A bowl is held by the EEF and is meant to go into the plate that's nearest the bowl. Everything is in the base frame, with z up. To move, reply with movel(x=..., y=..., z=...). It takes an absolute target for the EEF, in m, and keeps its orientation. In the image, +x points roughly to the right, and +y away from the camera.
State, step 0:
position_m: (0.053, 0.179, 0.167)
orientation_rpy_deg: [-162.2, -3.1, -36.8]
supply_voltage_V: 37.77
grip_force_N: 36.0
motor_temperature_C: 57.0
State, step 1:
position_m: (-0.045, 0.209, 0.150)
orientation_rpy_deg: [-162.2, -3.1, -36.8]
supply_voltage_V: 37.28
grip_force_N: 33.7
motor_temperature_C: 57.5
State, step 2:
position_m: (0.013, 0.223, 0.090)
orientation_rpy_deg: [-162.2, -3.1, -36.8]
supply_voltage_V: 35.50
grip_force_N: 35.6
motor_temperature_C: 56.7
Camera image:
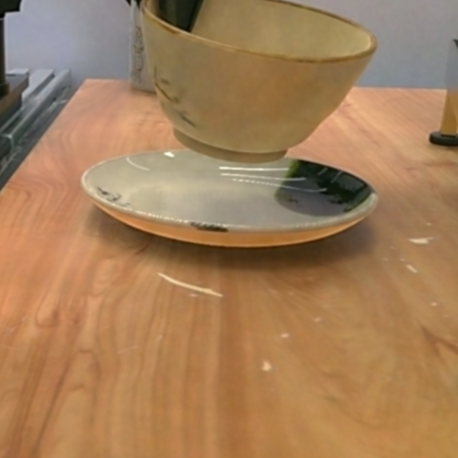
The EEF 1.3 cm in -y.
movel(x=0.013, y=0.210, z=0.090)
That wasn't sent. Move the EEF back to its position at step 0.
movel(x=0.053, y=0.179, z=0.167)
